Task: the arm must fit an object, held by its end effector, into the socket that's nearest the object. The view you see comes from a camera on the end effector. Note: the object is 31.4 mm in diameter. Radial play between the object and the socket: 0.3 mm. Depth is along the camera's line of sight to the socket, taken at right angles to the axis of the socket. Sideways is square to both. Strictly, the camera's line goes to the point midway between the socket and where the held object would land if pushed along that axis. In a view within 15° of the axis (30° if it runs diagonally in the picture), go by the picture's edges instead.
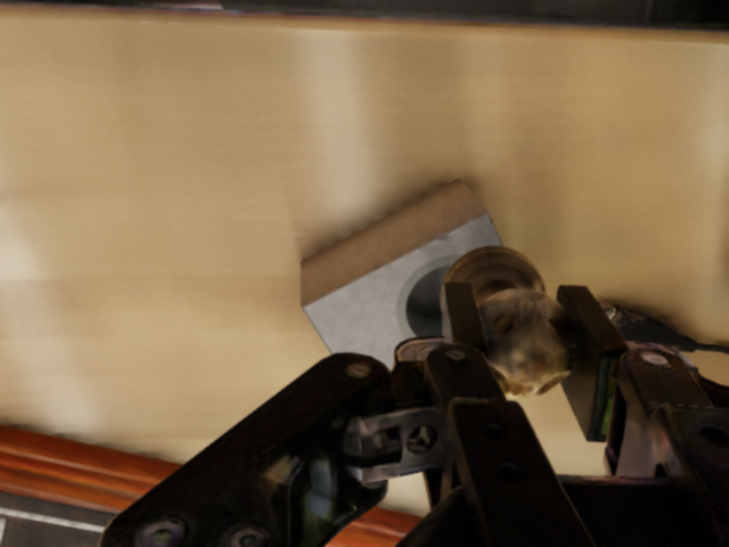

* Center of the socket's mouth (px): (451,307)
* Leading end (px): (491,296)
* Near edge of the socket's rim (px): (430,271)
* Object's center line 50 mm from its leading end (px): (523,350)
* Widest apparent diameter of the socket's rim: 92 px
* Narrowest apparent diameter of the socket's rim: 81 px
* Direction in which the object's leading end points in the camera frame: [0.04, -0.21, 0.98]
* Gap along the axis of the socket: 26.1 mm
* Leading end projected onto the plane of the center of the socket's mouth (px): (471,264)
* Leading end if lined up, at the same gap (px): (469,344)
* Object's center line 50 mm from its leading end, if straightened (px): (549,386)

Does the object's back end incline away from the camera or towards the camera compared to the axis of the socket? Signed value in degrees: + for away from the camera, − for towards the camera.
-13

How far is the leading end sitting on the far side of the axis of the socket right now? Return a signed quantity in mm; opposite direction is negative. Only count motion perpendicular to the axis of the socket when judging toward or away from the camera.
-11.2

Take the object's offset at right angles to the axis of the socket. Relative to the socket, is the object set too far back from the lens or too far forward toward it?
Too far forward toward the lens, 11.2 mm.

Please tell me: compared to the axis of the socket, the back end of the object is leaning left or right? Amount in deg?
Left, 1 degree
